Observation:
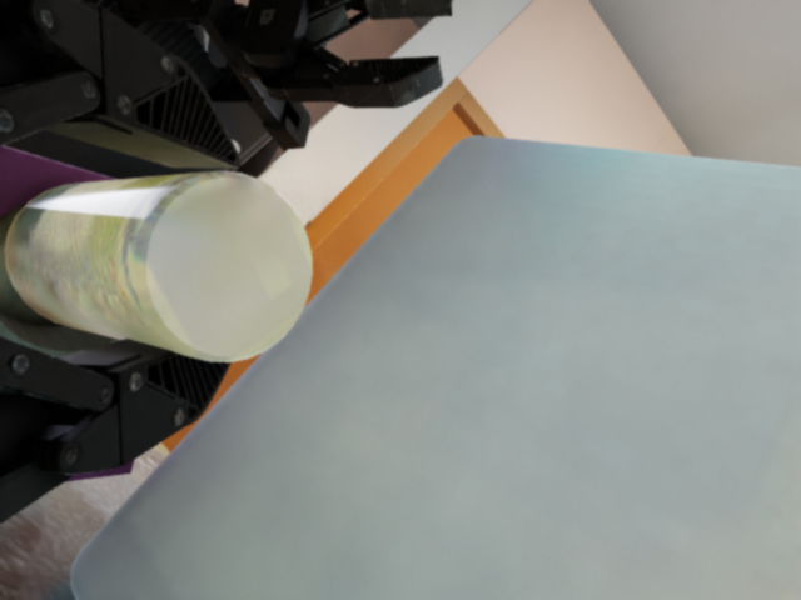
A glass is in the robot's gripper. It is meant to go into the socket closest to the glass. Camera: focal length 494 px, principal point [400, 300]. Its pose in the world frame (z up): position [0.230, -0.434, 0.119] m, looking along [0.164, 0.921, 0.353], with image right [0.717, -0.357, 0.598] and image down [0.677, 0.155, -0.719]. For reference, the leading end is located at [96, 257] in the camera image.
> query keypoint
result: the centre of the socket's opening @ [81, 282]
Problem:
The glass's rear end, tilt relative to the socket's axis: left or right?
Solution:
Right
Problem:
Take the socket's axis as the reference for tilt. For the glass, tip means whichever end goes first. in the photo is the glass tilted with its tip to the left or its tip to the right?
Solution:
left
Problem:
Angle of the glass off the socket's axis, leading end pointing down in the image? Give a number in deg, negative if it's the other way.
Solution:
10.9
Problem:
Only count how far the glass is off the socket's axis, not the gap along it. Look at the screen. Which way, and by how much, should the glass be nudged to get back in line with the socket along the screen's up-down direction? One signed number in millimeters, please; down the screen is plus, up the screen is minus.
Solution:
+12.4 mm
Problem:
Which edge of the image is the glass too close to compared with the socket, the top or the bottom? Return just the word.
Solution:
top
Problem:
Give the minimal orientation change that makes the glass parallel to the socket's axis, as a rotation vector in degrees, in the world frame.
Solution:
[7, 5, 8]
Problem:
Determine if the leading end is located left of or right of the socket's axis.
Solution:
Right
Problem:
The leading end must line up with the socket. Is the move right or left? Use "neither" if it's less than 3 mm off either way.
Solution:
Left
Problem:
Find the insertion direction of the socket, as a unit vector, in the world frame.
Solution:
[-0.59, 0.81, 0.00]
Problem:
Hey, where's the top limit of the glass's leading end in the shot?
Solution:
[73, 183]
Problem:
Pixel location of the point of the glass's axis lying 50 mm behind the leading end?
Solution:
[137, 260]
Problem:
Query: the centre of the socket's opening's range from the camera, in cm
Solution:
27.8 cm
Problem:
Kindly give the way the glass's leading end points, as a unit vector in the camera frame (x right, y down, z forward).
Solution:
[-0.73, -0.08, 0.67]
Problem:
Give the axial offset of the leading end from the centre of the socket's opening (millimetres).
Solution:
6.9 mm
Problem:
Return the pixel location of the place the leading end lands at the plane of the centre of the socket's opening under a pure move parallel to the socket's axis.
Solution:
[92, 254]
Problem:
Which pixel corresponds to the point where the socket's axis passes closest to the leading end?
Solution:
[85, 286]
